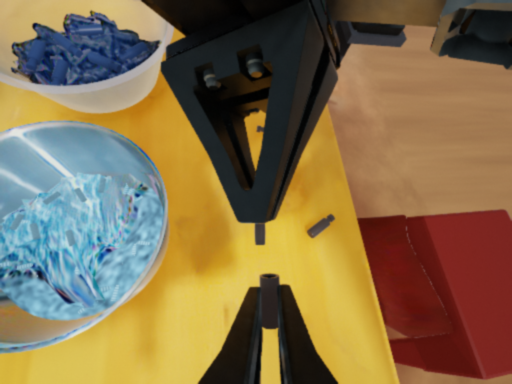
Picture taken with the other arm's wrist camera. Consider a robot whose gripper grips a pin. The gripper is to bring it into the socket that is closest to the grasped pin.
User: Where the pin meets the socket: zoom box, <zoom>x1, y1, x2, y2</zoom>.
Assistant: <zoom>200, 200, 300, 300</zoom>
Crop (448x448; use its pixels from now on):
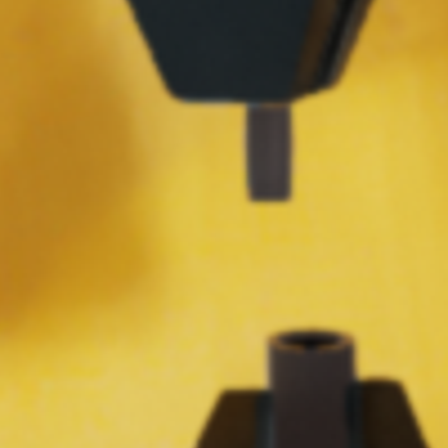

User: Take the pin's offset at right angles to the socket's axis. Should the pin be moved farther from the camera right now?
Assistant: No

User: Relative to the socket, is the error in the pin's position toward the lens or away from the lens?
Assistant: Away from the lens

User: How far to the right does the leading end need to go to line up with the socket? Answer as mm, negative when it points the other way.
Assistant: 3.8

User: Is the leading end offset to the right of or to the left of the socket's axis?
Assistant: Left
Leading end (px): (269,199)
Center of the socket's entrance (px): (310,339)
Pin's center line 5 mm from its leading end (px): (269,150)
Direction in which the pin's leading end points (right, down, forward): [0.02, 0.99, -0.11]
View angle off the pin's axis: 84 degrees
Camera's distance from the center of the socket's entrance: 10.8 cm
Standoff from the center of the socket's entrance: 12.3 mm
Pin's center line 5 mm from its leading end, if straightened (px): (269,150)
